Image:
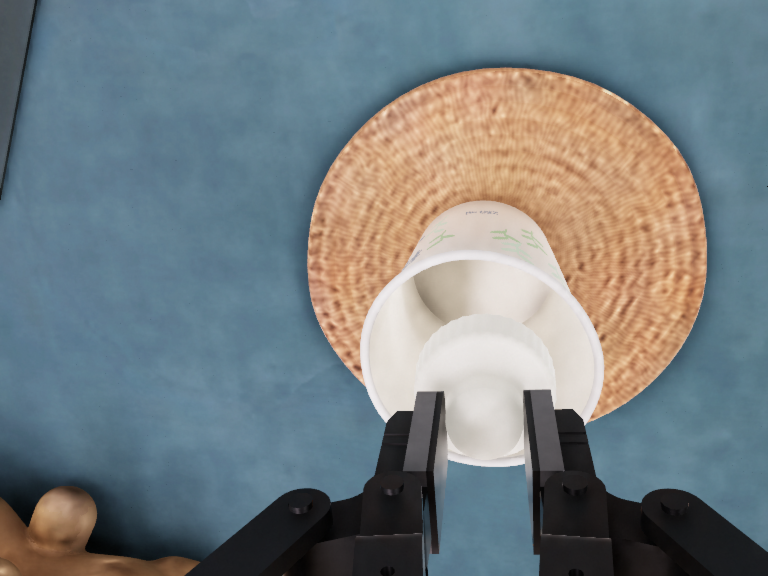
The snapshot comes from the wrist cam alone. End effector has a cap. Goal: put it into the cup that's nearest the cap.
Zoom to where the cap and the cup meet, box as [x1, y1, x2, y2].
[270, 120, 720, 570]
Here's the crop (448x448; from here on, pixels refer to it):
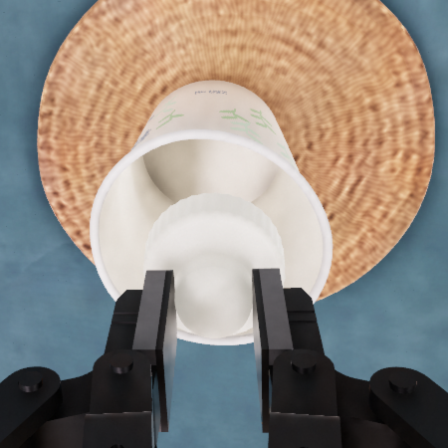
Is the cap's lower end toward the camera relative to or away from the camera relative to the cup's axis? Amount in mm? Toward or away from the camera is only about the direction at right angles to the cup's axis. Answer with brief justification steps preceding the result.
Leading end at [213, 255], cup at [210, 245]
Gap along the axis ≈ 14.2 mm
Pushed straight in, it lands at [214, 232]
Its miss has a component of 13.4 px toward the camera
Scale that way ≈ 2.96 px/mm
Offset = 13.4 / 2.96 = 4.5 mm
So: toward, 4.5 mm
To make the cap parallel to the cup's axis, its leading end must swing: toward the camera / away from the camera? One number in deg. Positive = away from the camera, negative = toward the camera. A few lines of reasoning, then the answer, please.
If it were straight, the cap would be seen about 29° from end-on
It's seen about 26° from end-on
Its tail end leans 29 - 26 = 3° toward the camera, so its leading end points away from the camera
So: -3
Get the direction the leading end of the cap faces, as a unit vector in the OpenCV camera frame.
[0.12, -0.34, 0.93]
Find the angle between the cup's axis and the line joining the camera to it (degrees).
29°
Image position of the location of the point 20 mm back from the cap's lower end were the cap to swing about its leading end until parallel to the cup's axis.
[212, 293]
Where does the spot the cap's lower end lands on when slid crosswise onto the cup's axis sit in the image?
[209, 269]
